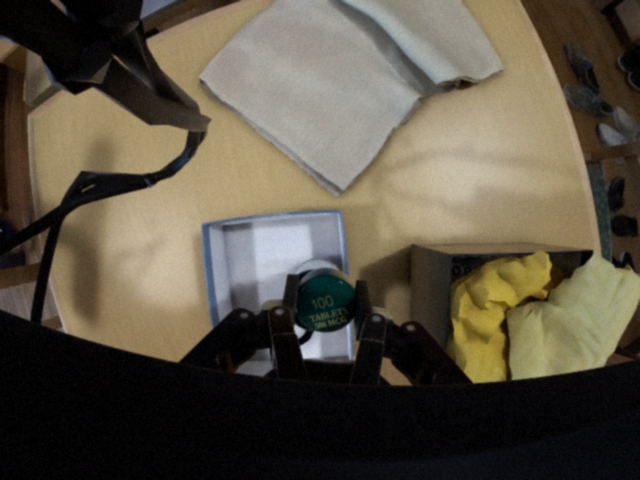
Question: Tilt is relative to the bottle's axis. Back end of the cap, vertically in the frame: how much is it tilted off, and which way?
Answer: 10°, down
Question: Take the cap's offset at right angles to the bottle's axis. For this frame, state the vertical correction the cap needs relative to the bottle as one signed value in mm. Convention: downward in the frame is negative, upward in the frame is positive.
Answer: -13 mm
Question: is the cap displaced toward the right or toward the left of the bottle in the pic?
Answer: toward the right
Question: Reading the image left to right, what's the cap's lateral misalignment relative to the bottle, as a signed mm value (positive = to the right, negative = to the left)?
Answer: +8 mm
